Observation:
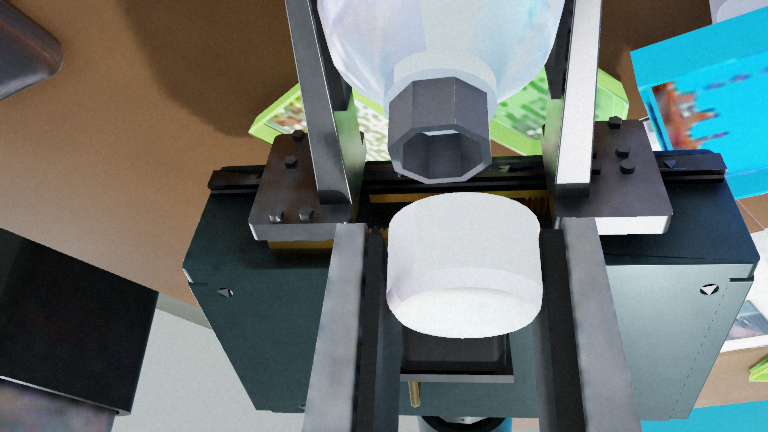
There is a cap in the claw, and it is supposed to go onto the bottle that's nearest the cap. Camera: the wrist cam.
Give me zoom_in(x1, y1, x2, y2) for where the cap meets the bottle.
zoom_in(300, 10, 660, 370)
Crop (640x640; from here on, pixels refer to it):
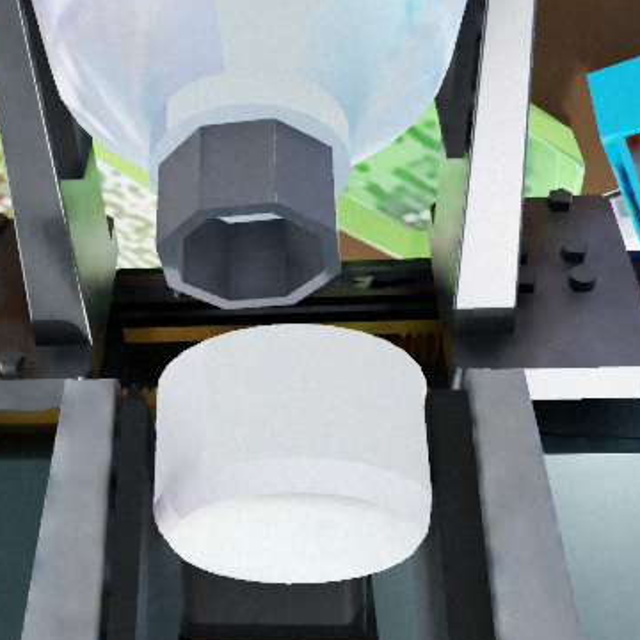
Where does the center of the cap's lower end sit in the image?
(289, 394)
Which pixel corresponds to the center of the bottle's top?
(248, 259)
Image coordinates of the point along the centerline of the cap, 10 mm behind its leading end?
(292, 506)
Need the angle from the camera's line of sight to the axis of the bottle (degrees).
55°
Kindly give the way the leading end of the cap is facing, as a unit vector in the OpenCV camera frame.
[0.04, -0.87, 0.50]
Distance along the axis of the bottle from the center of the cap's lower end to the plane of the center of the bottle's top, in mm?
14 mm
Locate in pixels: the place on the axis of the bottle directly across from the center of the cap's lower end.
(248, 400)
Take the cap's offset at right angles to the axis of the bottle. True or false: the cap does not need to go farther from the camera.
False
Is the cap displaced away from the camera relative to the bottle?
No
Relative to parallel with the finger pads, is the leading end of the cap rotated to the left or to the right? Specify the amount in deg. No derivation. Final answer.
0°
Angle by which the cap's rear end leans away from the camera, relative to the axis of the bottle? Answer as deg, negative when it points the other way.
-1
